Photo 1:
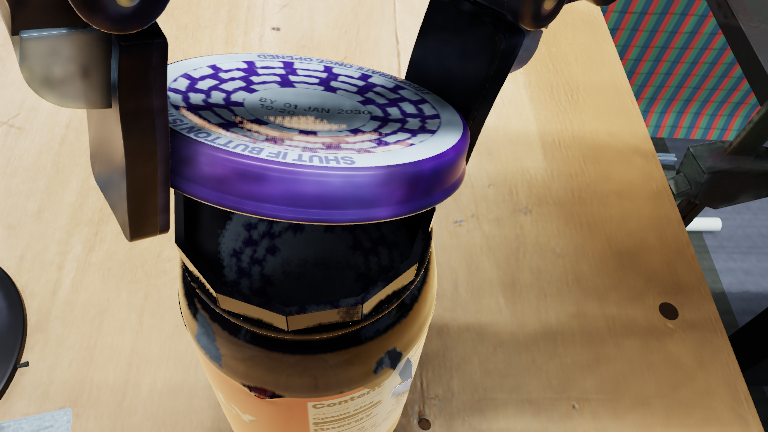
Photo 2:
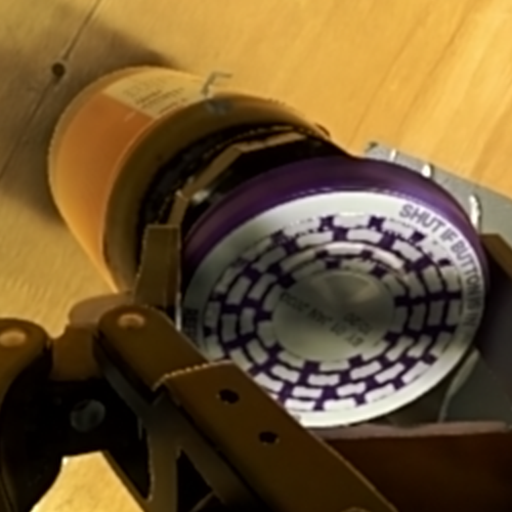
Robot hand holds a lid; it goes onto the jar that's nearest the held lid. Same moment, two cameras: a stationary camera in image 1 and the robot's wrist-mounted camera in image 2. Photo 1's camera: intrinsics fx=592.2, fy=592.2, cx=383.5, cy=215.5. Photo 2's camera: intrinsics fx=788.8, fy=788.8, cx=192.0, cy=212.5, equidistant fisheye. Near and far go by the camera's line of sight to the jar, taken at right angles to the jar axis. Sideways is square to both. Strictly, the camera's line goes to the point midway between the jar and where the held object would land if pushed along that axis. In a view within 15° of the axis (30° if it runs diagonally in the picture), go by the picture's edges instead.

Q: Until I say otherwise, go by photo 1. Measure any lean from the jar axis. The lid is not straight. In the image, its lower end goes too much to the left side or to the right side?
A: left
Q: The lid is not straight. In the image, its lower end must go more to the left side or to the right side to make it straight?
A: right
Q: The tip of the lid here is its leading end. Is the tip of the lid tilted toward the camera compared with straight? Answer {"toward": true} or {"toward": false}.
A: {"toward": true}
